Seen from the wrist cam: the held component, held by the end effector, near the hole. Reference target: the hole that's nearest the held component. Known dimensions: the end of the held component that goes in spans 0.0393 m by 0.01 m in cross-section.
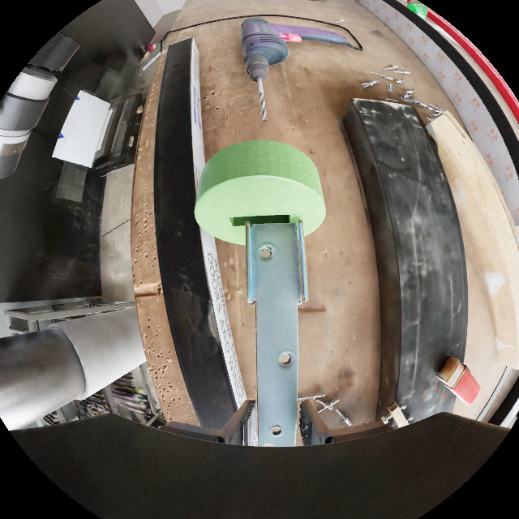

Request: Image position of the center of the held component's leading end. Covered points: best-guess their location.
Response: (273, 222)

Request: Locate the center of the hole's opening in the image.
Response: (260, 220)

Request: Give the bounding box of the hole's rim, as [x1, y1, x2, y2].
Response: [228, 214, 290, 226]

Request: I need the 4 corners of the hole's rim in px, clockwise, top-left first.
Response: (228, 217), (290, 214), (289, 223), (232, 226)

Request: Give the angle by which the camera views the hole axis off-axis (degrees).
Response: 59.6

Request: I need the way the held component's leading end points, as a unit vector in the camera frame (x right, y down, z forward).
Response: [-0.02, -0.96, 0.26]

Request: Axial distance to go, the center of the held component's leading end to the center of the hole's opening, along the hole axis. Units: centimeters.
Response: 0.2 cm

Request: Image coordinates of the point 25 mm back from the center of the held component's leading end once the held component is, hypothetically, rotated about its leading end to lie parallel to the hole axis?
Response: (275, 255)

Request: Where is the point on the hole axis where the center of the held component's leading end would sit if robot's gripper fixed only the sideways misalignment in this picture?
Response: (260, 223)

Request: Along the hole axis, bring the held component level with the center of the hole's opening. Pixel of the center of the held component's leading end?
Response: (273, 219)

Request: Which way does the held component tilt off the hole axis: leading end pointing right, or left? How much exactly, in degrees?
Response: 0.5° left

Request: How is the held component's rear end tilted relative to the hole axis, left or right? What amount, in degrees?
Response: 0.5° right

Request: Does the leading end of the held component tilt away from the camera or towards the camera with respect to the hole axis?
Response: Towards

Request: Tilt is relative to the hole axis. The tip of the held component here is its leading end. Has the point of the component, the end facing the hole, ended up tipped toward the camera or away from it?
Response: Toward the camera
